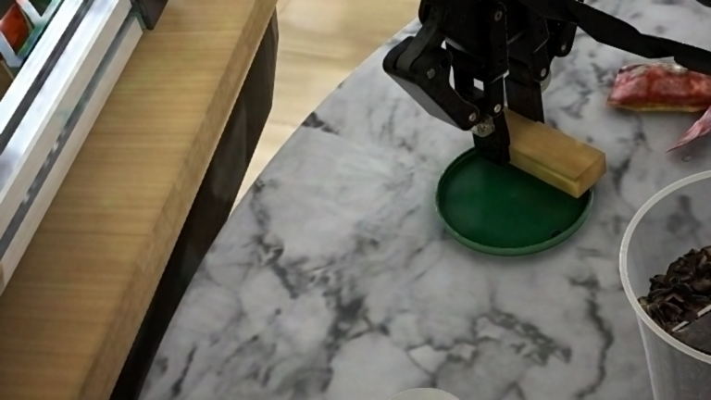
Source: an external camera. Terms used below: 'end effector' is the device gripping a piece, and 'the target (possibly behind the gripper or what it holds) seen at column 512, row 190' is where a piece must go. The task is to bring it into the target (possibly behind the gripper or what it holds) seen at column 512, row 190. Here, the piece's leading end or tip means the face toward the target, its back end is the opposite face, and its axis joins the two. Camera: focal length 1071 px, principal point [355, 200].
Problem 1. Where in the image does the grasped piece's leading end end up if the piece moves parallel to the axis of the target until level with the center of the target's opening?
[539, 162]

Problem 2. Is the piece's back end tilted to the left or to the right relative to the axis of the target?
left

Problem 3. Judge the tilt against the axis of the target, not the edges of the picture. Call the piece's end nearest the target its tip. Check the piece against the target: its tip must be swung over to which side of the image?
Left

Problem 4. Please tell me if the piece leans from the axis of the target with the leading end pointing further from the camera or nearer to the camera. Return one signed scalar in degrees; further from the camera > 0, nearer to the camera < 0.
-1

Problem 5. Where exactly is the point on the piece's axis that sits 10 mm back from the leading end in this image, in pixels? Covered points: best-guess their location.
[537, 145]

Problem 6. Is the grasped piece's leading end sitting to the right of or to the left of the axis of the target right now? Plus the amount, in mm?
17 mm right

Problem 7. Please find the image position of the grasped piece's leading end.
[539, 158]

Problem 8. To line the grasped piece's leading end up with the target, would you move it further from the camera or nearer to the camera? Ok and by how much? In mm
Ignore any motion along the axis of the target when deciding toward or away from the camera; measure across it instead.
20 mm nearer

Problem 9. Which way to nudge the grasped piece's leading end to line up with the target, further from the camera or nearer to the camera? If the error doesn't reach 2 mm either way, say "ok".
nearer

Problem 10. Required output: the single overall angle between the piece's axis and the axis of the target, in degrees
3

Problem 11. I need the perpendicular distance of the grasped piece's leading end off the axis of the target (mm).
26
